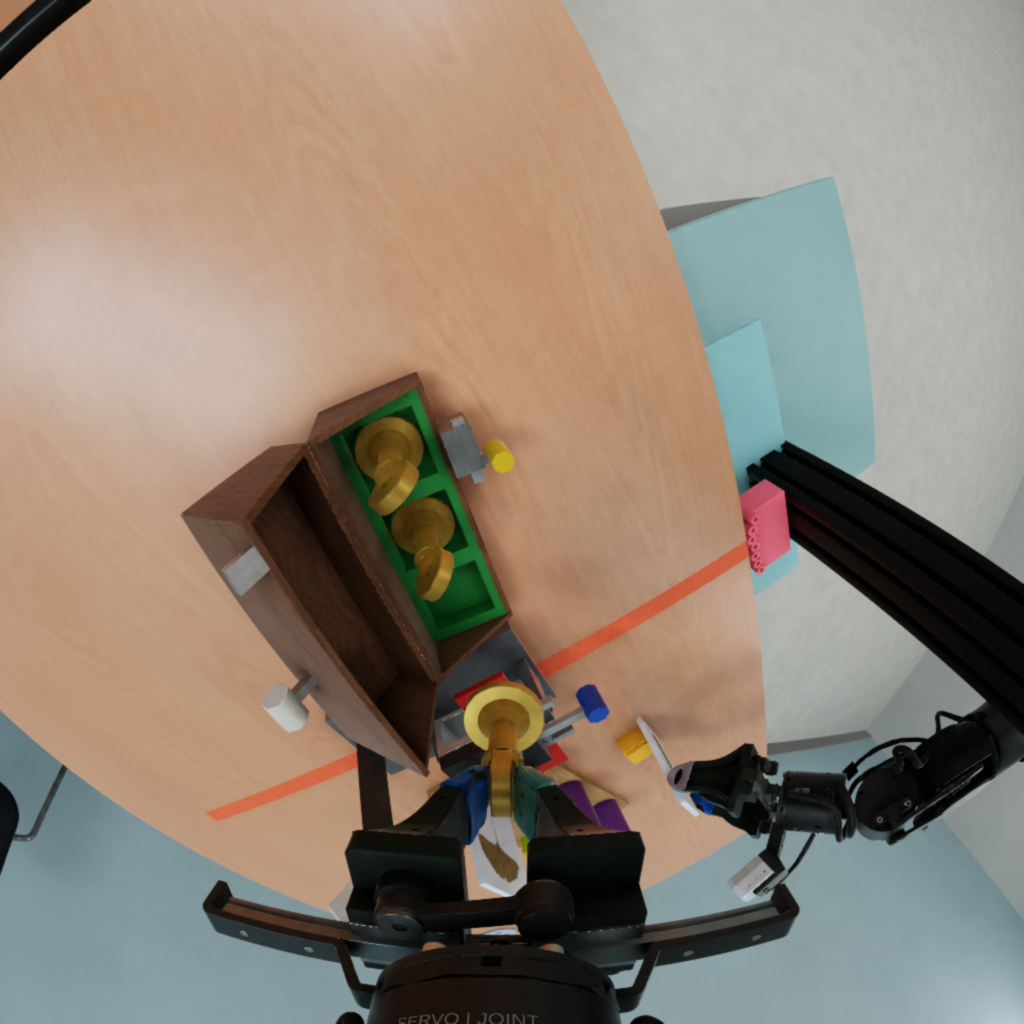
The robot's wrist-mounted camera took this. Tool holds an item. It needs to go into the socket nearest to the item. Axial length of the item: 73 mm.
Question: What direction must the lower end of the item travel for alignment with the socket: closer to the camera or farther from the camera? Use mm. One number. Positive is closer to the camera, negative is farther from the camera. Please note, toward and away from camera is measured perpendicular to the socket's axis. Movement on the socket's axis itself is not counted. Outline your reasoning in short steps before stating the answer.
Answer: Leading end at [503, 715], socket at [455, 597]
Gap along the axis ≈ 105.6 mm
Pushed straight in, it lands at [464, 596]
Its miss has a component of 1.8 px farther from the camera
Scale that way ≈ 1.2 px/mm
Offset = 1.8 / 1.2 = 1.5 mm
=> +1.5
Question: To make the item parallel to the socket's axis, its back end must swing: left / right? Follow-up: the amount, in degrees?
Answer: 10° right
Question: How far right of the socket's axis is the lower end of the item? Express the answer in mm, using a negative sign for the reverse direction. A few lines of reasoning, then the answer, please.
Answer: Leading end at [503, 715], socket at [455, 597]
Gap along the axis ≈ 105.6 mm
Pushed straight in, it lands at [464, 596]
Its miss has a component of 9.0 px right
Scale that way ≈ 1.51 px/mm
Offset = 9.0 / 1.51 = 6.0 mm
=> +6.0
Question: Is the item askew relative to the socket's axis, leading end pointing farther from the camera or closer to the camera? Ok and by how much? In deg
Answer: 25° farther
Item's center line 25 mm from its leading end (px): [503, 741]
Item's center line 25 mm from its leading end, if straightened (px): [517, 754]
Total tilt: 26°
